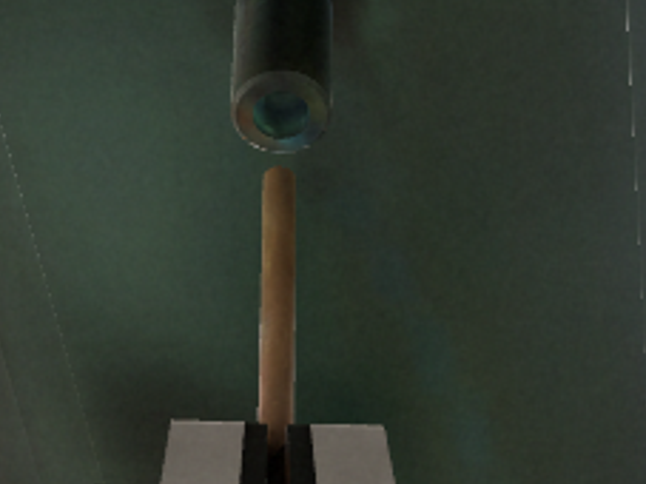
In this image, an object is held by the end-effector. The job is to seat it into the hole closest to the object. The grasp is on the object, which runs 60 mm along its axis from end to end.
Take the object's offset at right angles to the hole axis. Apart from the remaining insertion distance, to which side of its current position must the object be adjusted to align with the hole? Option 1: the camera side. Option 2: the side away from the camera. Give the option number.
1
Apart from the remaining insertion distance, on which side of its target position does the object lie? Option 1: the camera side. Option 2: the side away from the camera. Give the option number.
2
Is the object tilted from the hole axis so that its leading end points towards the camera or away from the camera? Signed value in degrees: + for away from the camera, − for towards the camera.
-1
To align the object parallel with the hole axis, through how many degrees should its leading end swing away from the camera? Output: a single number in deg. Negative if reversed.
1
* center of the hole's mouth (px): (281, 115)
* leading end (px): (279, 176)
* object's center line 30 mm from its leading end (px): (275, 459)
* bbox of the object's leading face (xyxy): [263, 164, 295, 189]
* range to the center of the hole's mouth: 17.9 cm
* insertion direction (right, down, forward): [0.04, -0.76, 0.65]
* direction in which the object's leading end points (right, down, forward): [0.04, -0.77, 0.64]
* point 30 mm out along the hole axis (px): (274, 381)
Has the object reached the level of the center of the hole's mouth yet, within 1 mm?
no
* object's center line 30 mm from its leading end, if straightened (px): (272, 455)
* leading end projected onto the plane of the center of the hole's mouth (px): (280, 132)
